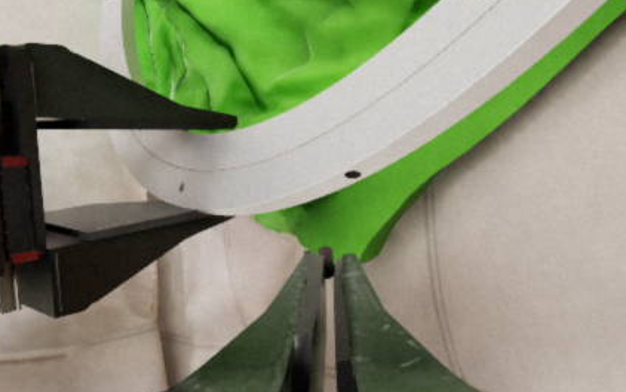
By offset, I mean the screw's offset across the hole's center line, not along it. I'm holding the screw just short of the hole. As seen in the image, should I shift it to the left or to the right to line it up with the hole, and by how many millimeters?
To the right, 8 mm

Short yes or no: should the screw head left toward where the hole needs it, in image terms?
No

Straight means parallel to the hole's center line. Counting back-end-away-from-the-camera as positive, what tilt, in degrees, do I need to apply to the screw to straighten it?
26 degrees

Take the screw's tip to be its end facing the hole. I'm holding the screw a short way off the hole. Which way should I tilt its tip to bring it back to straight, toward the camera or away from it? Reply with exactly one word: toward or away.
toward

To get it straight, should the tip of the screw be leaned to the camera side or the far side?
Lean it 26° to the camera side.

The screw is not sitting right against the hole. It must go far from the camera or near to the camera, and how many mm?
Far from the camera, by 3 mm.
